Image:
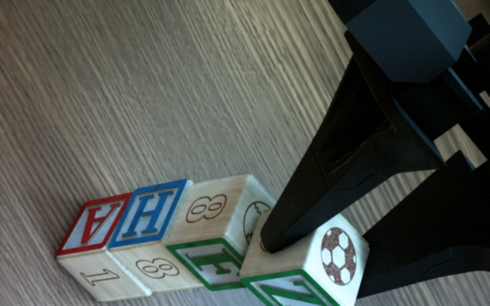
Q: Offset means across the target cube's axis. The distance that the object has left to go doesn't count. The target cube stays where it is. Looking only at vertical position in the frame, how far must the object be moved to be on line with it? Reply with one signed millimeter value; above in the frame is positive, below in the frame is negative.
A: +14.5 mm
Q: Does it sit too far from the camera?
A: Yes.
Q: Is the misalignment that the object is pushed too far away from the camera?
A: Yes
